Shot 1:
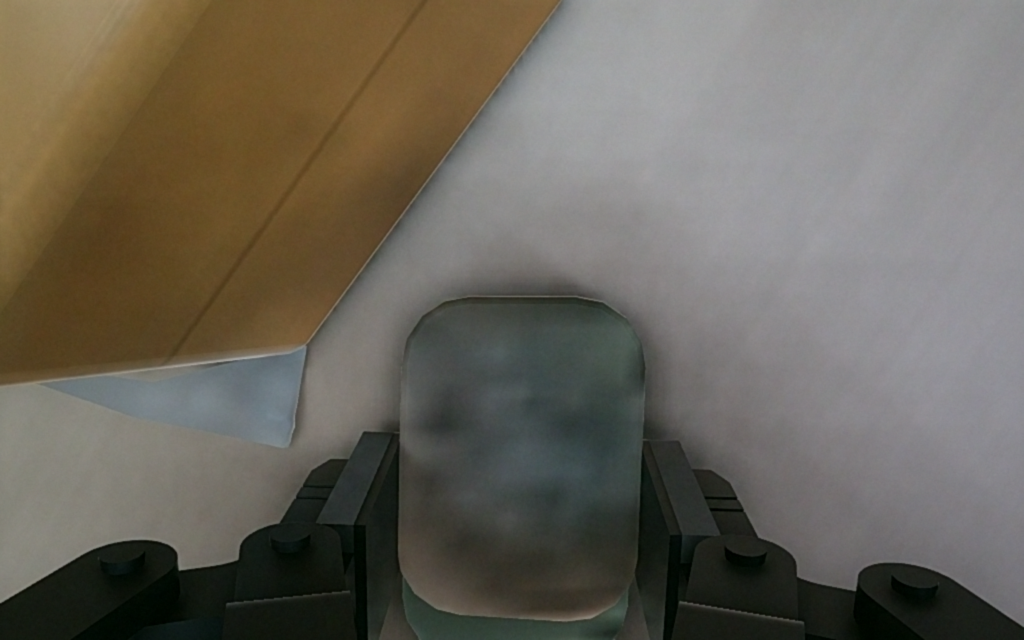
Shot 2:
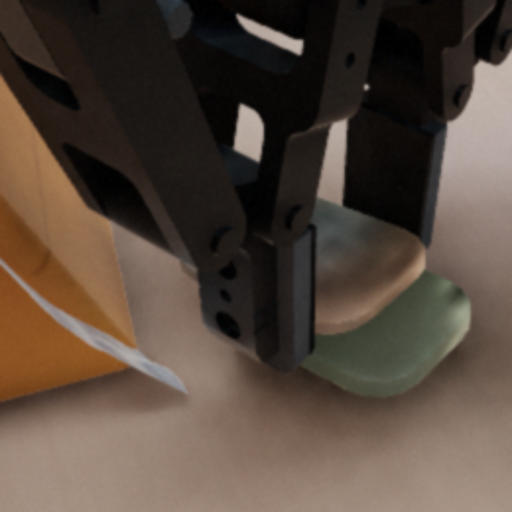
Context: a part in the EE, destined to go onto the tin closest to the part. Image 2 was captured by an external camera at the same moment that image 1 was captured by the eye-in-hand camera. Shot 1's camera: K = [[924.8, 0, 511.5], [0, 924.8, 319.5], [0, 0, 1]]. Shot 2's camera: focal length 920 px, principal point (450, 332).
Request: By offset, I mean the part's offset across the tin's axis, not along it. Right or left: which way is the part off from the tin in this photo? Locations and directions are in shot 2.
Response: It's off to the left.
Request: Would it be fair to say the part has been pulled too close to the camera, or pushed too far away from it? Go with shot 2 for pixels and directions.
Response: pushed
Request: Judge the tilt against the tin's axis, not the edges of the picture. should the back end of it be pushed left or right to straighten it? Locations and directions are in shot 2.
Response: right
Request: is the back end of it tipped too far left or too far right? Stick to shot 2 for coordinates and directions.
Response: left
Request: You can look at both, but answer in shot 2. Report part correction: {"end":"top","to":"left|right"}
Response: {"end":"top","to":"right"}
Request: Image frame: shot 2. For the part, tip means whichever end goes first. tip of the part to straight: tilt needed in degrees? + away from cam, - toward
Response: +2°
